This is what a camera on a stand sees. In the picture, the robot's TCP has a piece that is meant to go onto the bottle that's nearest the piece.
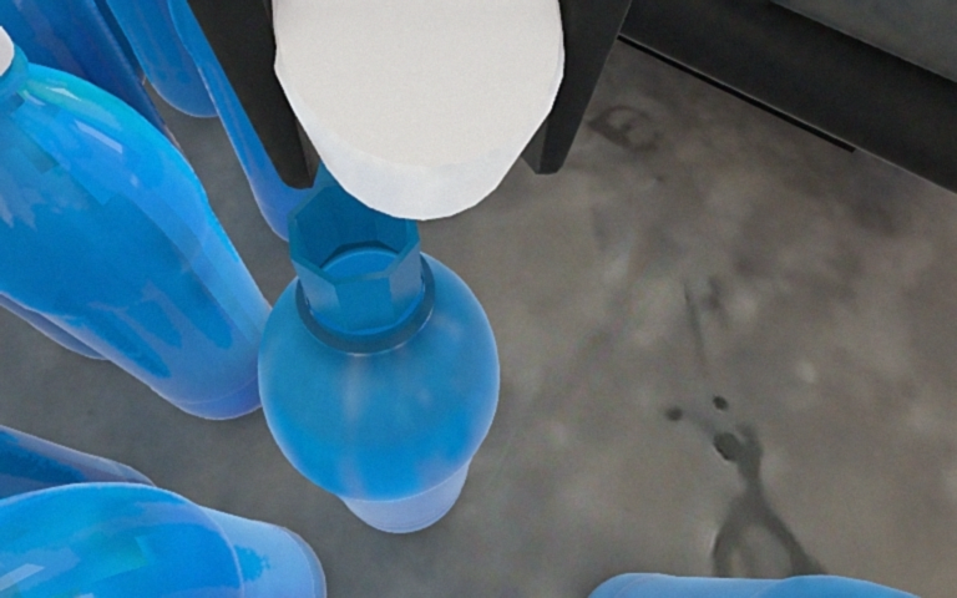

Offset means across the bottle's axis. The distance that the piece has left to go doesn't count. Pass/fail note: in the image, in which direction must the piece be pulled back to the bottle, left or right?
Left
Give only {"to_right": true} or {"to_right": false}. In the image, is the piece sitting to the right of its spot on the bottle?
{"to_right": true}
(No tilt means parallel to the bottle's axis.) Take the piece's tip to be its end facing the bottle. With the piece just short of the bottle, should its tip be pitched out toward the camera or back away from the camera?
Out toward the camera
